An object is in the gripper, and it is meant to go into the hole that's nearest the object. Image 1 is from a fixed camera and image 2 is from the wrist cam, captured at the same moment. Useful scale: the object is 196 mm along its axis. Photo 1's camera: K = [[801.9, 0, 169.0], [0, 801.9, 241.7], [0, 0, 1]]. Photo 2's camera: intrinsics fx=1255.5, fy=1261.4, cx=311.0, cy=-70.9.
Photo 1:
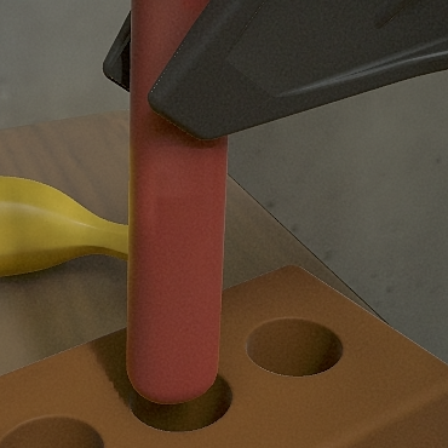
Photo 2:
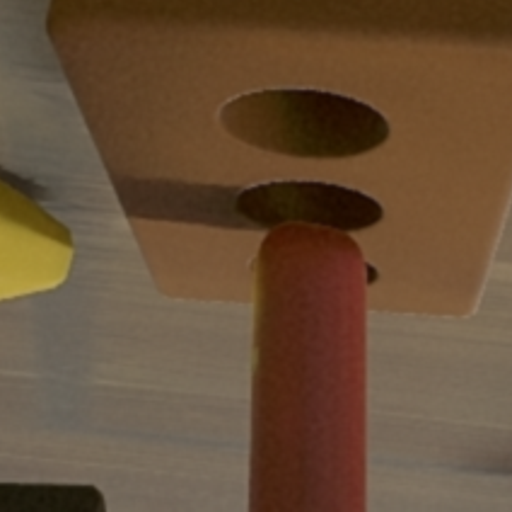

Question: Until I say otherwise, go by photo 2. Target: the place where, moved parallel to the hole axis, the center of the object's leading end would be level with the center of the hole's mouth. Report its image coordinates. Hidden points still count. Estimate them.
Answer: (311, 213)
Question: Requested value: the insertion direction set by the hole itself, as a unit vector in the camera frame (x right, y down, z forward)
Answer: [0.07, -0.84, 0.54]
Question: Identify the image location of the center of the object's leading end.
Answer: (310, 230)
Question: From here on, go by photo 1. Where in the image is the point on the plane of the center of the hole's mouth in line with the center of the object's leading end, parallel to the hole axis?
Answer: (171, 400)
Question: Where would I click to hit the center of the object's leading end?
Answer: (171, 391)
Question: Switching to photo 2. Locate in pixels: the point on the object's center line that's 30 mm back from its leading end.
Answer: (288, 462)
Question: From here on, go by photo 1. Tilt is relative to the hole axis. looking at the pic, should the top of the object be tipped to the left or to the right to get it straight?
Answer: left
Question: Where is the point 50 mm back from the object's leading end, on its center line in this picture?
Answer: (171, 143)
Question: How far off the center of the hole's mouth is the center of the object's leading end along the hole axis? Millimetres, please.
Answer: 2.3 mm
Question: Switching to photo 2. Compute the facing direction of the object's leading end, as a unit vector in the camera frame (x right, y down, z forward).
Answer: [0.09, -0.80, 0.59]
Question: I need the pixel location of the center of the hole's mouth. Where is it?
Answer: (308, 208)
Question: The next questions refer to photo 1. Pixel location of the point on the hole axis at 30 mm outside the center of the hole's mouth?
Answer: (174, 262)
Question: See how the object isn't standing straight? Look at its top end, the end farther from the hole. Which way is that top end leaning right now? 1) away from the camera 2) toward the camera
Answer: 1
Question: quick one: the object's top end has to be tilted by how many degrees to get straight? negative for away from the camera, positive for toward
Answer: +3°
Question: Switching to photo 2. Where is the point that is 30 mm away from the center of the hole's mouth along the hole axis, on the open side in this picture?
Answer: (291, 442)
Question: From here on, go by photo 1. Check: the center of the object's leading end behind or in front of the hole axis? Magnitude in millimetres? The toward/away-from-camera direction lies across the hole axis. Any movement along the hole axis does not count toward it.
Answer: in front, 1.4 mm
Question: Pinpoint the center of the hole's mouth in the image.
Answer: (180, 395)
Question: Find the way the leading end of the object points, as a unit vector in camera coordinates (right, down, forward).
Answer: [0.00, 0.89, 0.45]
